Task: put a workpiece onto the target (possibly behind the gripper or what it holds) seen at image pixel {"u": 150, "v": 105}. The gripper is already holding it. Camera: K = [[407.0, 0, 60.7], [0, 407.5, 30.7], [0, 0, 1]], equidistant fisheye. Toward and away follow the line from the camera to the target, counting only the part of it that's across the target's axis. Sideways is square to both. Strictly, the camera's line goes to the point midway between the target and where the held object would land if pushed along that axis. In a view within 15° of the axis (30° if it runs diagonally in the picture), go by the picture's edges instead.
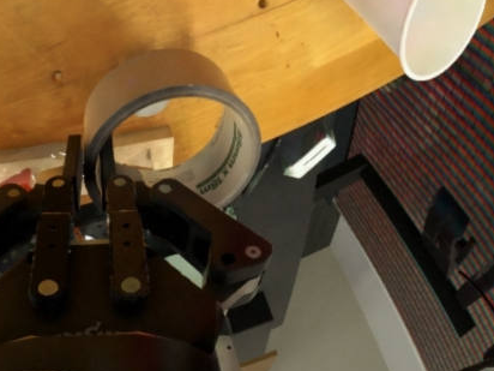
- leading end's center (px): [161, 119]
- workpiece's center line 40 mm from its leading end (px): [174, 158]
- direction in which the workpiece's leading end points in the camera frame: [0.04, -0.32, 0.95]
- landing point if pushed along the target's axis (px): [152, 97]
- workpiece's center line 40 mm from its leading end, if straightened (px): [179, 168]
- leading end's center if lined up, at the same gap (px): [158, 127]
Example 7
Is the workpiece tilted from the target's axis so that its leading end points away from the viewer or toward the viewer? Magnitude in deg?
away, 11.3 deg
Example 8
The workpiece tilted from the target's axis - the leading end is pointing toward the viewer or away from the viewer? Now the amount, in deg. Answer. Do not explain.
away, 11.3 deg
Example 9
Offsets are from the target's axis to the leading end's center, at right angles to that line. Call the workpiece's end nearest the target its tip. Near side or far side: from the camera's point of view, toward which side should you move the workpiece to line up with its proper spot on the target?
Far side
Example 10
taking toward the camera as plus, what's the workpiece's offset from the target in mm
+6 mm
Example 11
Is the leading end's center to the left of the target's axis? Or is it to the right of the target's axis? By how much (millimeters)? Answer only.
right, 3 mm
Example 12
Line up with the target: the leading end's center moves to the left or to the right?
left
